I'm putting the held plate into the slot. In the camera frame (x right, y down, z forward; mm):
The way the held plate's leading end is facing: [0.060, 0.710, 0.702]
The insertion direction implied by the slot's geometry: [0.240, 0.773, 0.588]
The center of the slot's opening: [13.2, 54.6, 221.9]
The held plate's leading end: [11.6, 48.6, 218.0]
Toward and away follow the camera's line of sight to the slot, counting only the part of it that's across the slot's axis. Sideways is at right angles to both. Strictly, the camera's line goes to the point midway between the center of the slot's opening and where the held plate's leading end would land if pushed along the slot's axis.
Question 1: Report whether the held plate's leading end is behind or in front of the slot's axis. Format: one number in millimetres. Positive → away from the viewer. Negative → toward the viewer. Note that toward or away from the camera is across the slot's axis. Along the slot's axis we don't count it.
0.5
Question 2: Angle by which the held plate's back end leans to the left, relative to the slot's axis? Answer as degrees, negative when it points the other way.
-9
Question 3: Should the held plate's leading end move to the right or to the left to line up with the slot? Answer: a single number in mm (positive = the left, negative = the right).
0.2
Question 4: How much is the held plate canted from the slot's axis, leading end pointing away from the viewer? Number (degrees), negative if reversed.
9
